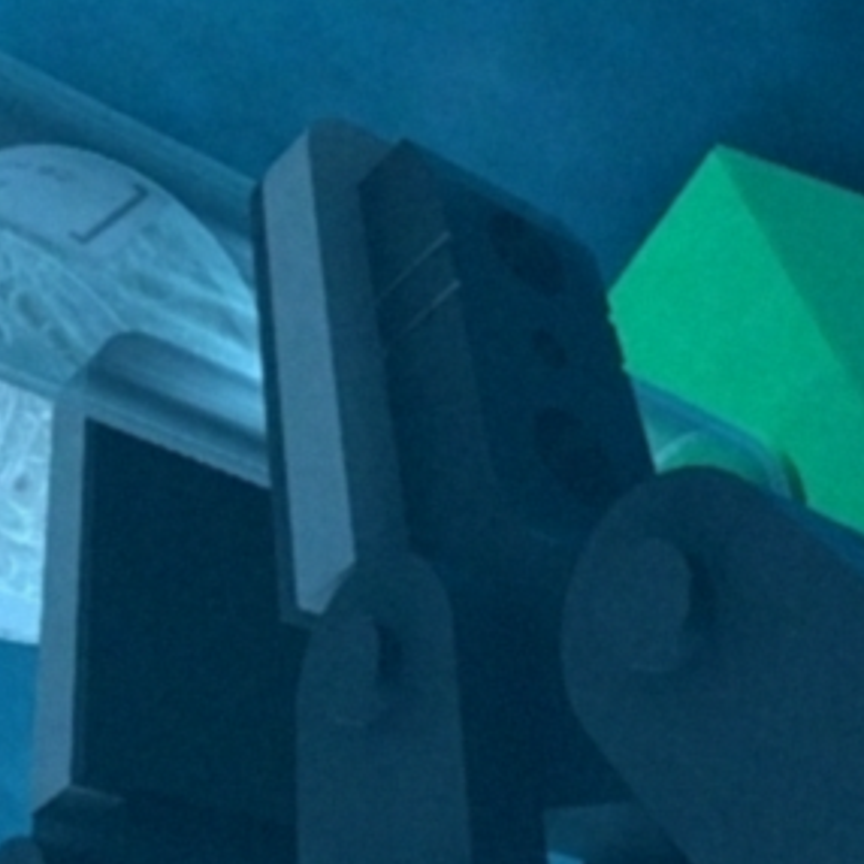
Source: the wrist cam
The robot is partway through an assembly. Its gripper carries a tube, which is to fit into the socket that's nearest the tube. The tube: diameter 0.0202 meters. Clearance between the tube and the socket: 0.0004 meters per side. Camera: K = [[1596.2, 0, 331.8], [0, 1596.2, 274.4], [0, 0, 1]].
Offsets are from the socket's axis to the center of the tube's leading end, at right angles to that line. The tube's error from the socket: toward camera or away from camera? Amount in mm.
Away from camera, 1 mm.

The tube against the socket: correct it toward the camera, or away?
toward the camera

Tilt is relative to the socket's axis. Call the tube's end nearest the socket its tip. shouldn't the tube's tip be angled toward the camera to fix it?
yes

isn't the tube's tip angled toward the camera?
no

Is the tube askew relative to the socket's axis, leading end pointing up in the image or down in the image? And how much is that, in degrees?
Down, 8 degrees

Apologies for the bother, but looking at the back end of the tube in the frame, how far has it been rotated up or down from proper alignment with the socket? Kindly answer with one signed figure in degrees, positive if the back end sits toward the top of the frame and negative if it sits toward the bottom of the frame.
+8°
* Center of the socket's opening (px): (724, 545)
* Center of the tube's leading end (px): (700, 536)
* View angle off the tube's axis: 46 degrees
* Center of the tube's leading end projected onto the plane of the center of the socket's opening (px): (720, 540)
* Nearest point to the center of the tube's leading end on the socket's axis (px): (705, 541)
